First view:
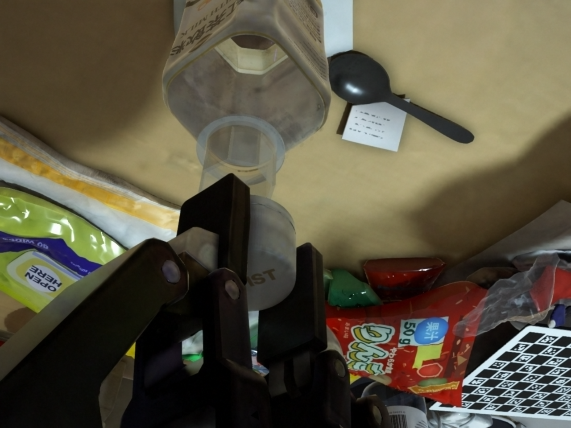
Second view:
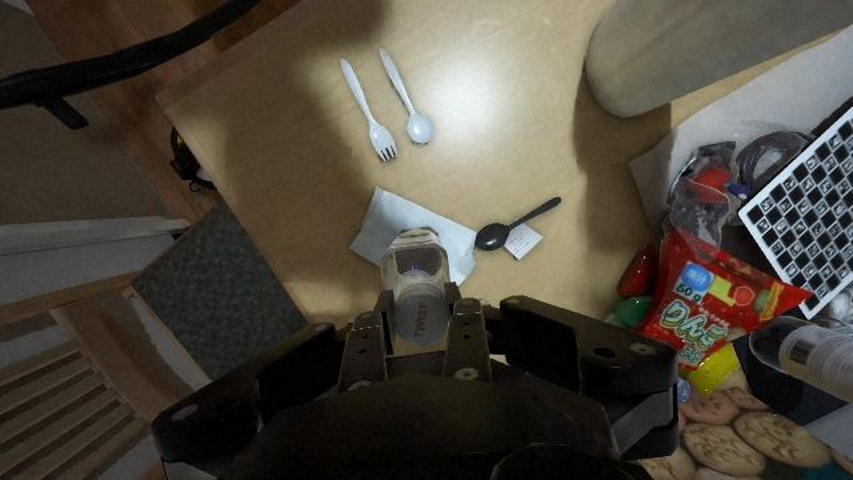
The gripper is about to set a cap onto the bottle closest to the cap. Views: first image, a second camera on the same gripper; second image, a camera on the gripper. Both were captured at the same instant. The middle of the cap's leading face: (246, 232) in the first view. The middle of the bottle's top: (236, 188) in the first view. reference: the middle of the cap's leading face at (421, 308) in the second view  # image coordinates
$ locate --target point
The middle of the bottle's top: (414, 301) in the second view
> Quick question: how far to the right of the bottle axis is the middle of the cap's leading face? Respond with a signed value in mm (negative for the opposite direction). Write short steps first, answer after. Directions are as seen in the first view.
Leading end at (246, 232), bottle at (236, 188)
Gap along the axis ≈ 17.3 mm
Pushed straight on, it lands at (249, 195)
Its miss has a component of 13.7 px to the right
Scale that way ≈ 2.92 px/mm
Offset = 13.7 / 2.92 = 4.7 mm
Answer: 4.7
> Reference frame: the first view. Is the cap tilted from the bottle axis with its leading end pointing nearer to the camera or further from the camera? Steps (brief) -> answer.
If it were straight, the cap would be seen about 46° from end-on
It's seen about 44° from end-on
Its back end leans 46 - 44 = 2° nearer to the camera, so its leading end points further from the camera
Answer: further
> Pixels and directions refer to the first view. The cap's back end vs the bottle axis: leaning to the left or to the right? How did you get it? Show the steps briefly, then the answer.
Leading end at (246, 232)
10 mm back along its center line: (246, 254)
If it were straight, that would be at (244, 255)
The difference has a component of 1.8 px to the right
At about 3.23 px/mm, that's 1.8 / 3.23 = 0.6 mm
Its back end leans asin(0.6 / 10) = 3° that way, so its leading end points to the left
Answer: right
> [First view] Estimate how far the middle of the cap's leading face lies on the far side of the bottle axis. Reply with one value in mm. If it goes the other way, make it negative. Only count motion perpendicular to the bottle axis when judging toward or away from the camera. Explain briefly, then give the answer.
The first view: leading end at (246, 232), bottle at (236, 188)
The second view: leading end at (421, 308), bottle at (414, 301)
Let g be the gap along the axis, d the offset away from the first view's camera, and s the offset to the right in the first view
s ≈ 4.7 mm
In the first view it looks 13.6 mm out along the axis: 0.67 g + 0.74 d - 0.01 s = 13.6
In the second view it looks 4.8 mm across the axis (right is positive): 0.84 d + 0.55 s = 4.8
Solving: g = 17.5 mm, d = 2.6 mm
Answer: 2.6
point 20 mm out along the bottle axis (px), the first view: (231, 230)
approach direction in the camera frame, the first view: [0.01, -0.70, 0.71]
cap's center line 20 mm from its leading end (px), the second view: (421, 320)
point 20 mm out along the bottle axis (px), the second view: (413, 313)
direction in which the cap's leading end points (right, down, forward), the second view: [-0.01, -0.07, 1.00]
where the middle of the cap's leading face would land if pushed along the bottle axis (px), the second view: (421, 298)
